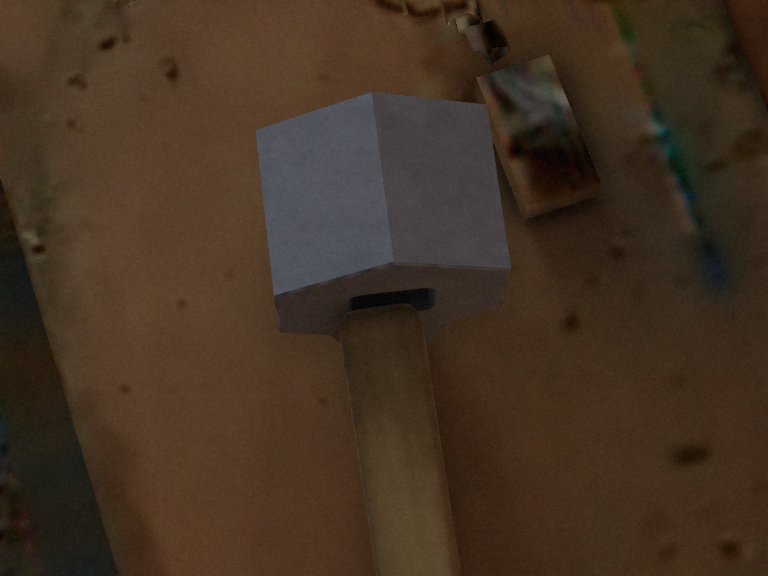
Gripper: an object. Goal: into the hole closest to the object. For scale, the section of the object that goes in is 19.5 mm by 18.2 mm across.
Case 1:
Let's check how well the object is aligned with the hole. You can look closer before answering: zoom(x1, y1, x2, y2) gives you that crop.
zoom(160, 146, 590, 576)
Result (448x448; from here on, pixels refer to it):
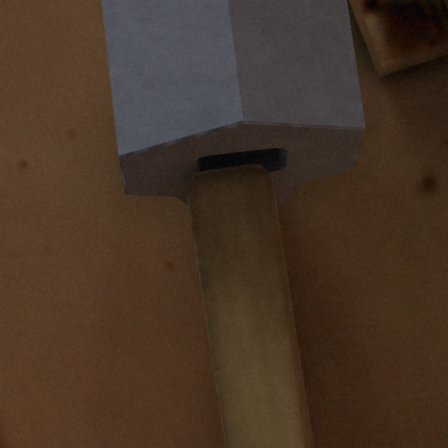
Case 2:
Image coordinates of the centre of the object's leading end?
x=227, y=179
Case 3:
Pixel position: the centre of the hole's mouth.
x=241, y=163
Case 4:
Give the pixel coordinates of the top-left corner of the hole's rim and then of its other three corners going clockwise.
x=195, y=157, x=288, y=146, x=285, y=170, x=196, y=180
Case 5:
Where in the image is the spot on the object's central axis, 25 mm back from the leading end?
x=243, y=282
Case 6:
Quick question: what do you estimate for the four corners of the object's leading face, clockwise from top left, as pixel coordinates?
x=188, y=171, x=266, y=160, x=266, y=187, x=190, y=198
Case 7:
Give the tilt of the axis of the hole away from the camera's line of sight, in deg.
74°
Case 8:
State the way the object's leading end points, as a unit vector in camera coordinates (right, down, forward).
[-0.14, -0.91, 0.39]
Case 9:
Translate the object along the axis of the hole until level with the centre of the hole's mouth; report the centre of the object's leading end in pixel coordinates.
x=227, y=172
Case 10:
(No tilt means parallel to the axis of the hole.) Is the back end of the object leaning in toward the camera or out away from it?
toward
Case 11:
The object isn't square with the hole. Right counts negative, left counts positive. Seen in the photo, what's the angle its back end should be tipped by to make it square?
2°
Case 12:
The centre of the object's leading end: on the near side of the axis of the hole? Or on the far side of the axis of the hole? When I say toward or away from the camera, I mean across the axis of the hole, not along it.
far side
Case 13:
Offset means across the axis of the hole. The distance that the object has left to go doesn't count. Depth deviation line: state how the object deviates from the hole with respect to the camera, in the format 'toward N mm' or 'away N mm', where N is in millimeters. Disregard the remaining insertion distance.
away 5.6 mm
